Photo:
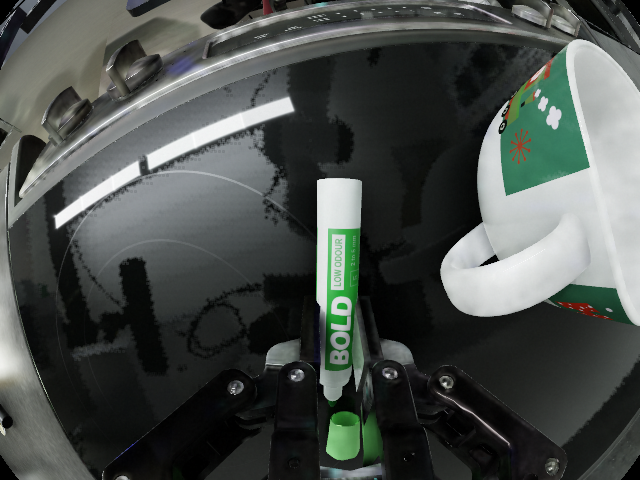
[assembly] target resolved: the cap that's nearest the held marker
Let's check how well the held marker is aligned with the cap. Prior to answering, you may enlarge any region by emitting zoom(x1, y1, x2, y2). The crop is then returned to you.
zoom(280, 330, 390, 440)
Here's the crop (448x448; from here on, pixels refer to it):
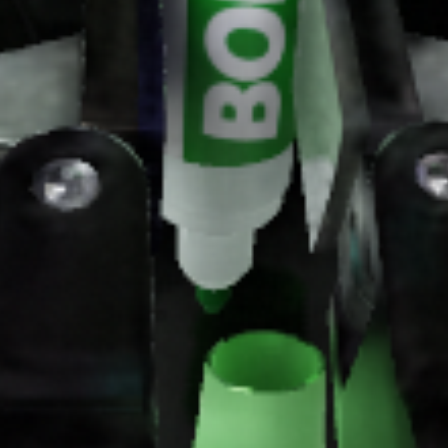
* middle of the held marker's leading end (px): (212, 310)
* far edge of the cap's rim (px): (265, 333)
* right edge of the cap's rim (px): (319, 361)
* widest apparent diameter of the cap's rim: 108 px
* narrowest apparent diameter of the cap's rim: 58 px
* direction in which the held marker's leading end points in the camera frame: [-0.02, 0.99, 0.11]
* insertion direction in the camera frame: [-0.02, 1.00, -0.05]
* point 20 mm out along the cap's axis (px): (273, 232)
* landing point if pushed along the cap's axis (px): (210, 343)

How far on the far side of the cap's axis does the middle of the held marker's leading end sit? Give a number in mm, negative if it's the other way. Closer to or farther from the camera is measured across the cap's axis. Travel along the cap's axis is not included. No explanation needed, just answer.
+4

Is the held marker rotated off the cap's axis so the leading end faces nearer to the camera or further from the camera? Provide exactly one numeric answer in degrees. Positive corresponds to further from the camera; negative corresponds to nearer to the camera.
+10

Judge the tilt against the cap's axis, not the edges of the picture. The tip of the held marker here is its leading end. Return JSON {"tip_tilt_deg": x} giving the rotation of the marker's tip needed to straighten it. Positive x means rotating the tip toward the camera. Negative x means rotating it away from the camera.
{"tip_tilt_deg": 10}
